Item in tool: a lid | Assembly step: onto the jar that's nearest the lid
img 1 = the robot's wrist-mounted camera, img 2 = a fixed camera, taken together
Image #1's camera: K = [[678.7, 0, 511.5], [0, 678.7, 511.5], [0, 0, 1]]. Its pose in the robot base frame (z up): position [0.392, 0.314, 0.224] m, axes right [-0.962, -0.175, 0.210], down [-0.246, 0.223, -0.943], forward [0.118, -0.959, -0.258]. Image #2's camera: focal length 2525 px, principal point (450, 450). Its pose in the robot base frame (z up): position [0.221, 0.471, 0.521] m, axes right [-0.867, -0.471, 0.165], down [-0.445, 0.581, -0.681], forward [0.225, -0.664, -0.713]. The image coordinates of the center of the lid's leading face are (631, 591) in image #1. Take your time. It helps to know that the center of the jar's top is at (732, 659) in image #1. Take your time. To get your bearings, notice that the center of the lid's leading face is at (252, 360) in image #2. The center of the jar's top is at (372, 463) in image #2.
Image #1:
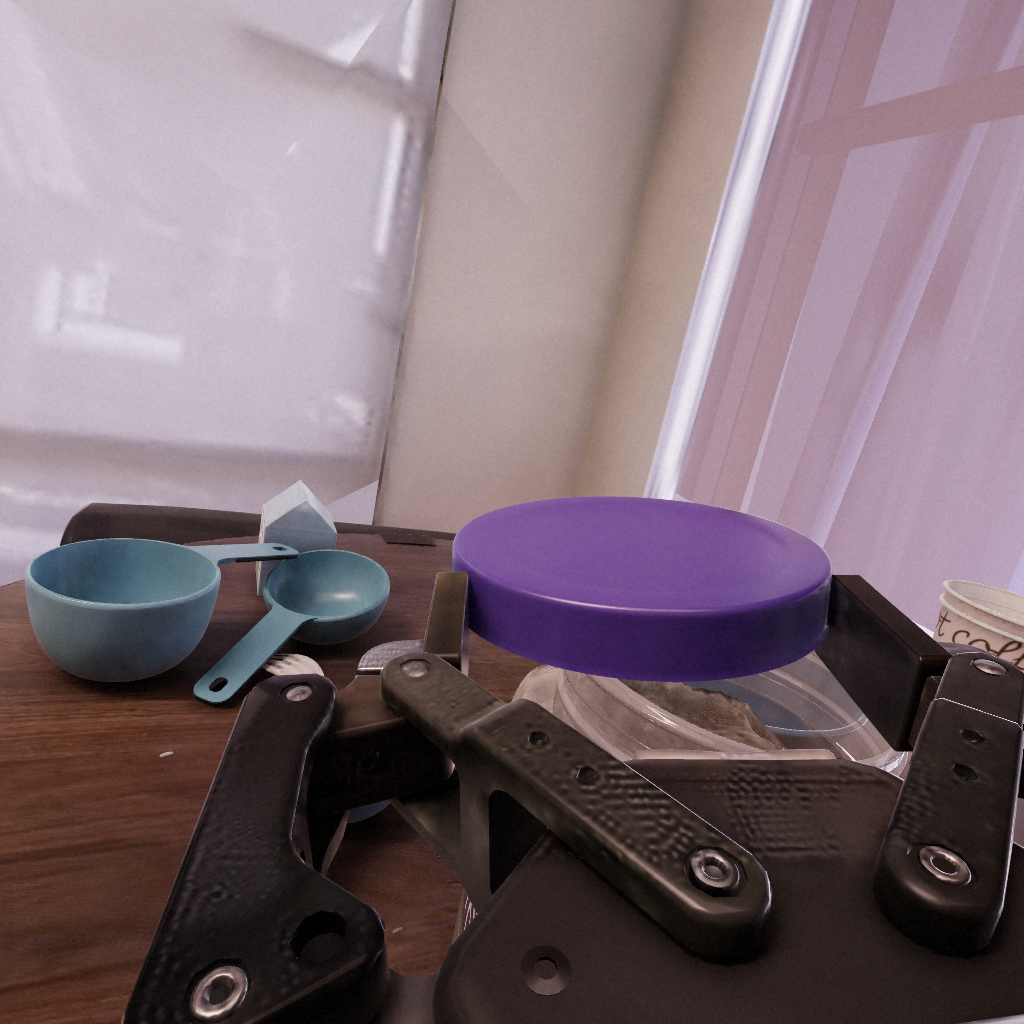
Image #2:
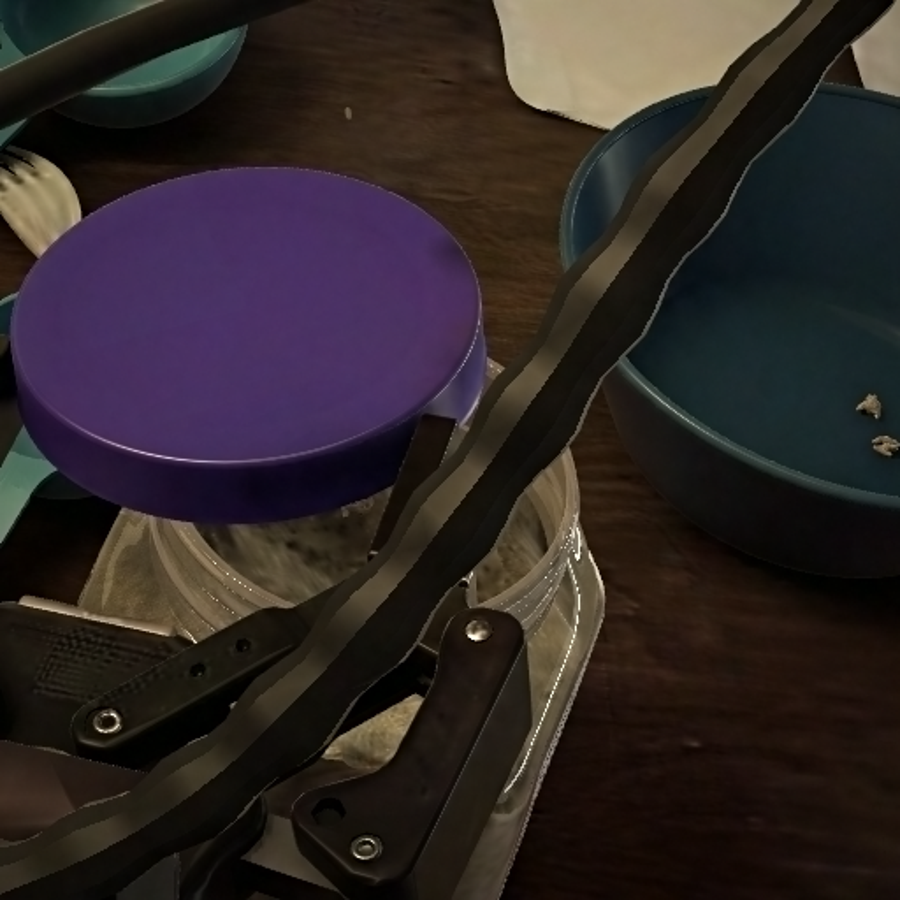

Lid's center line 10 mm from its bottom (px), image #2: (247, 322)
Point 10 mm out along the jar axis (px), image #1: (744, 625)
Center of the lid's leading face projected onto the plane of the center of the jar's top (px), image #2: (246, 399)
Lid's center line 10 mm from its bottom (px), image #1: (633, 555)
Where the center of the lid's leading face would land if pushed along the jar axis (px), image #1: (620, 629)

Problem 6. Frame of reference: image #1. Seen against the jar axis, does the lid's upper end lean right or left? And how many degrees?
Left, 11.0 degrees

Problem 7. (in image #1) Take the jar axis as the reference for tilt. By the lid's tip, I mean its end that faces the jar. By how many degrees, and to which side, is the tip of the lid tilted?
11.0° to the right
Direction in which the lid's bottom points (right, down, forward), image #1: [-0.01, 0.97, 0.26]

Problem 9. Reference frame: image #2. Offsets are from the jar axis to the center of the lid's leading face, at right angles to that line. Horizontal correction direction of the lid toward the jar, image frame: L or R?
R
